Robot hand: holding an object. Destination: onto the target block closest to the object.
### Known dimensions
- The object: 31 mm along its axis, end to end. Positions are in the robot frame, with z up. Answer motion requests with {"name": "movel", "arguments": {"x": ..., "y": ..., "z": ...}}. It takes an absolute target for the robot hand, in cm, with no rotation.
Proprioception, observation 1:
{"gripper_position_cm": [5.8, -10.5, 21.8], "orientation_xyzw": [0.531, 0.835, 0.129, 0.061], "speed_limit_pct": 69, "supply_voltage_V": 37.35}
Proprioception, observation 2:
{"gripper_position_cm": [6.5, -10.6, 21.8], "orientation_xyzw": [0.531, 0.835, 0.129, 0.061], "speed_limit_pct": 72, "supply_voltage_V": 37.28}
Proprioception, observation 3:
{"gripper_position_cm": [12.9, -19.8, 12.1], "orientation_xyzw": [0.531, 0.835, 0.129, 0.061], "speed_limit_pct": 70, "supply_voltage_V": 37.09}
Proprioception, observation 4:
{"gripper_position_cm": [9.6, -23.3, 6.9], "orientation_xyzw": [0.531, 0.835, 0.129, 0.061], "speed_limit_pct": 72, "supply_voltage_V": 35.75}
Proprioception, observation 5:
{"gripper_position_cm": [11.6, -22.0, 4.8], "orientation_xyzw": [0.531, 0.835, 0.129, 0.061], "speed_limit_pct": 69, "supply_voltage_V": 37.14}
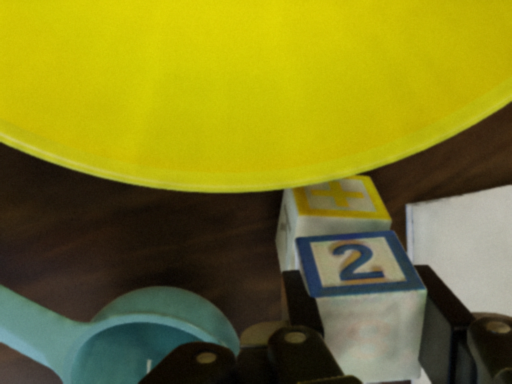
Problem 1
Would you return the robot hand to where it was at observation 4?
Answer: {"name": "movel", "arguments": {"x": 9.6, "y": -23.3, "z": 6.9}}
